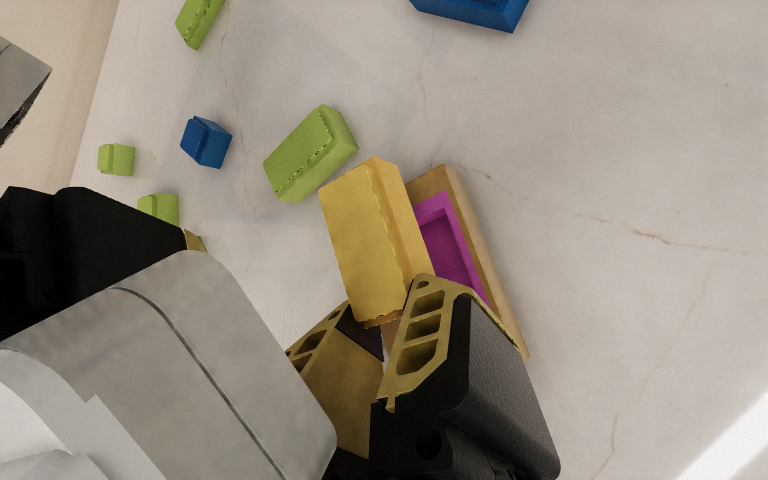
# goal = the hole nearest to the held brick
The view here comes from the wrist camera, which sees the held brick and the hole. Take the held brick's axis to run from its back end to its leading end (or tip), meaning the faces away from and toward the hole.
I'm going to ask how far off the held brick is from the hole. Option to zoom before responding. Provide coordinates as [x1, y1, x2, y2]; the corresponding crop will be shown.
[240, 40, 590, 390]
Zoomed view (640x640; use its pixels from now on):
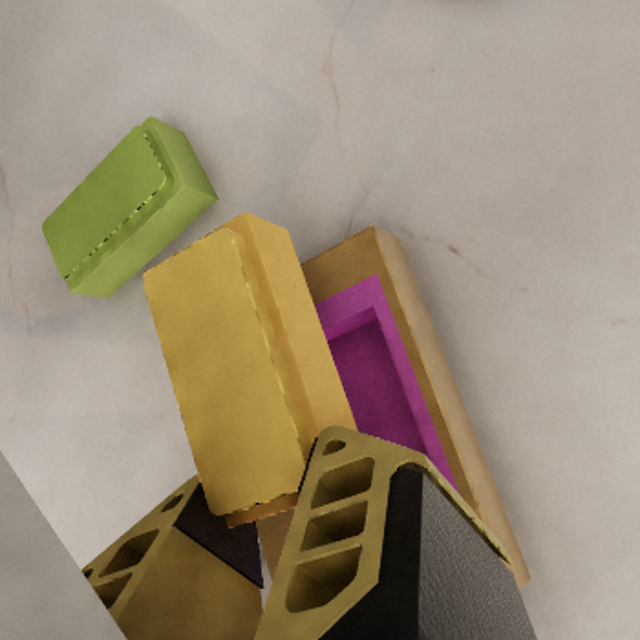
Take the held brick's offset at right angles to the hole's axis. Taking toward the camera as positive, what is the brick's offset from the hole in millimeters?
-6.9 mm
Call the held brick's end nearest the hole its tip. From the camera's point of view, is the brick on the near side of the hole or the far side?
The far side.
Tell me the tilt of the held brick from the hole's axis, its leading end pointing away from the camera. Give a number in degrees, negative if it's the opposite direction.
1.4
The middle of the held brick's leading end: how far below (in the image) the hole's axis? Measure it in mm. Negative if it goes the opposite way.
-18.3
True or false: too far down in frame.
False
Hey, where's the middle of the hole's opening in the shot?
(359, 440)
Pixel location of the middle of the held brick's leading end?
(274, 374)
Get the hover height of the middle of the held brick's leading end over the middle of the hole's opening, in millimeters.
32.0
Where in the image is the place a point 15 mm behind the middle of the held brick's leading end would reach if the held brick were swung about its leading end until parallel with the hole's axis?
(240, 372)
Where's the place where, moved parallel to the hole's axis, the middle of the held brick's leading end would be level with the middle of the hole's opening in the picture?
(333, 376)
